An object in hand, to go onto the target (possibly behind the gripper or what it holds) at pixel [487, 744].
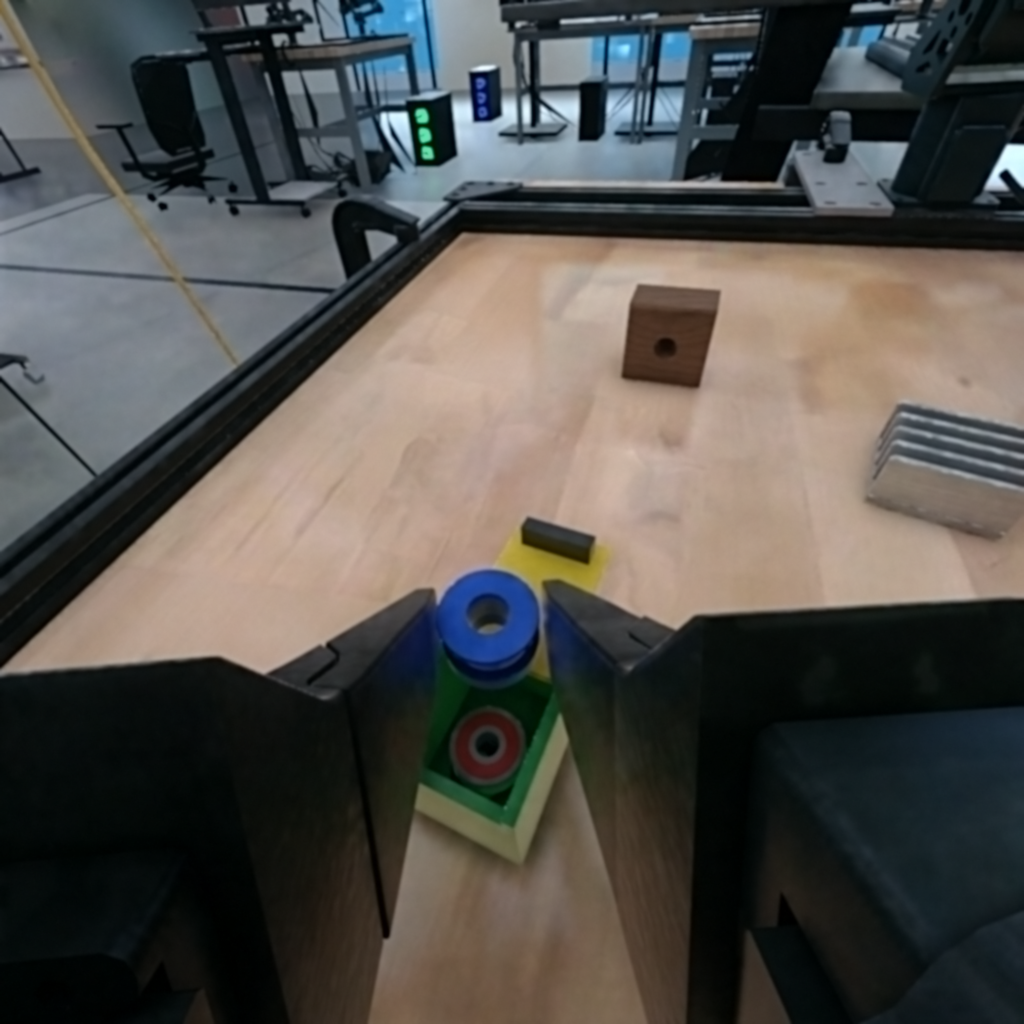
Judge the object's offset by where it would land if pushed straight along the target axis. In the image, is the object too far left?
No

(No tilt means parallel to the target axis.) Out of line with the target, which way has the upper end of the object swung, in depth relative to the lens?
Toward the lens

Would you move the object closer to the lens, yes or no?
Yes

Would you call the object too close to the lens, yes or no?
No

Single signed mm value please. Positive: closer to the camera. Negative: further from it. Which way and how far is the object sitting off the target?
-9
